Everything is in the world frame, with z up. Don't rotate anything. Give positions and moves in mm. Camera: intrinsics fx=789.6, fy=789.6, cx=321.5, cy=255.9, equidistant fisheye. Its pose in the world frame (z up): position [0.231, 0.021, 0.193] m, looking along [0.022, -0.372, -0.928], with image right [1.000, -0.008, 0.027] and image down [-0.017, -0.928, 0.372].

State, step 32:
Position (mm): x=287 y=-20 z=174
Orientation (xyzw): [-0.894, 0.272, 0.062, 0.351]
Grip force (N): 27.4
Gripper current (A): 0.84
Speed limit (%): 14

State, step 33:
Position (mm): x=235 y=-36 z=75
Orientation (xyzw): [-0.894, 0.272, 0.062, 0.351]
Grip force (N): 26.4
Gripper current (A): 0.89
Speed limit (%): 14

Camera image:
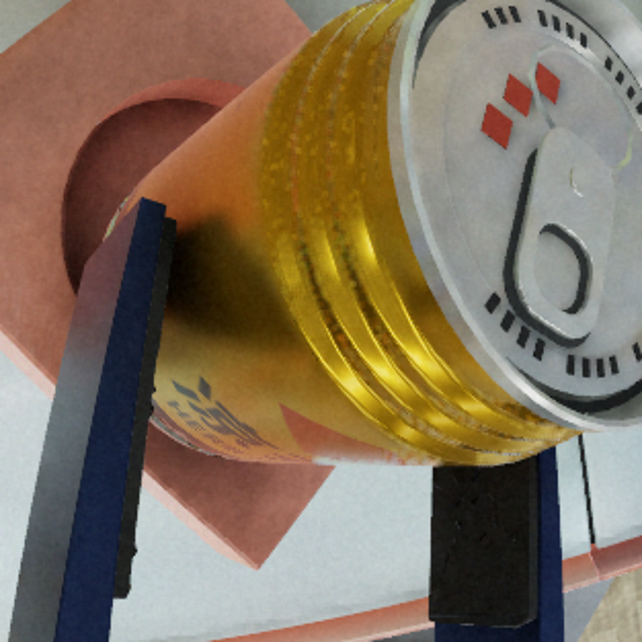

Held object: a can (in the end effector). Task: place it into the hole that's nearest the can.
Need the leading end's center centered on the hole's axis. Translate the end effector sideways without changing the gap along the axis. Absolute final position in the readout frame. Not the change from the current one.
x=232 y=-22 z=69
